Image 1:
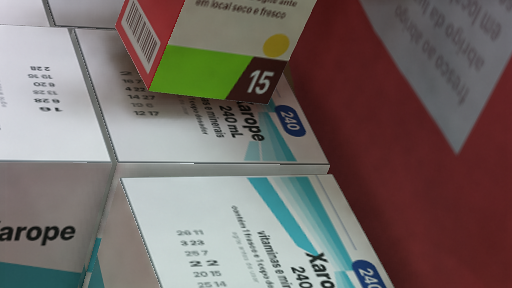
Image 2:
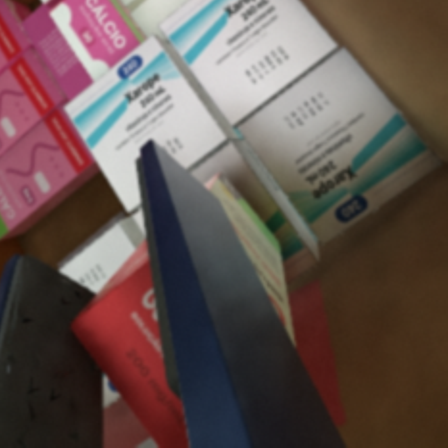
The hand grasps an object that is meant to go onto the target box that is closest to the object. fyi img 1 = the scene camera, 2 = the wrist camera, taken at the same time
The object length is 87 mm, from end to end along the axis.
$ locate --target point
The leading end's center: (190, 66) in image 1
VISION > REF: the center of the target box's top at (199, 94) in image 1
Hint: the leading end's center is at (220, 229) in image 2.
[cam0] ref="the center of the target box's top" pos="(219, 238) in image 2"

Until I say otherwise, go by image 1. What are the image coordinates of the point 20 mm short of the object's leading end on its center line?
(214, 8)
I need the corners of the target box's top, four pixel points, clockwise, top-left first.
(71, 26), (267, 37), (332, 165), (116, 163)
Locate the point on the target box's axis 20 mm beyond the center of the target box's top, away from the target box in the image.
(216, 39)
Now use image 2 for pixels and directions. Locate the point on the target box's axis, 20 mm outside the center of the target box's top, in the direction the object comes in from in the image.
(208, 250)
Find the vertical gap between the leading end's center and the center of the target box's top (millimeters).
6.8 mm
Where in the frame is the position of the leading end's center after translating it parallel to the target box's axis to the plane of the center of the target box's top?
(223, 226)
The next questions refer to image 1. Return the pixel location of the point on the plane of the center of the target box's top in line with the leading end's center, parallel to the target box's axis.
(185, 84)
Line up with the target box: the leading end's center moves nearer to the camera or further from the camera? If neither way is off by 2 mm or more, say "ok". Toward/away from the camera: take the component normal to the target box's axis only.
nearer
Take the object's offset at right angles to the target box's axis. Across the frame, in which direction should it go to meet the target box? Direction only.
right
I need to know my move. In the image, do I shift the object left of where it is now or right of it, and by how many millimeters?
Right of it, 4.8 mm
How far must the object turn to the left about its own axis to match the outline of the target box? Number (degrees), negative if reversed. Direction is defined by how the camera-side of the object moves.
3
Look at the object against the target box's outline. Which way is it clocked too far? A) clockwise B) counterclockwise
B
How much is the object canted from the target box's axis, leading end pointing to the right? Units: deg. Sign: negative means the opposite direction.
-5
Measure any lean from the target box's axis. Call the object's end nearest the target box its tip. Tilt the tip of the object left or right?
Right
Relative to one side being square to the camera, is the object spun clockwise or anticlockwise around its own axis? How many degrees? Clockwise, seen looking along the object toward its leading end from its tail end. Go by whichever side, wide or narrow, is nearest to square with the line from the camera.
anticlockwise, 31 deg
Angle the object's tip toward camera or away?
away
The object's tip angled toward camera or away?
toward
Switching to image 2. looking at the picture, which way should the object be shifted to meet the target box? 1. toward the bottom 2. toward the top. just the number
1
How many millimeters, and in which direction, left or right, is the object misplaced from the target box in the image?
2.0 mm, right
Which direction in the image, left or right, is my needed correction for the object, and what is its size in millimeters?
Left, 2.0 mm
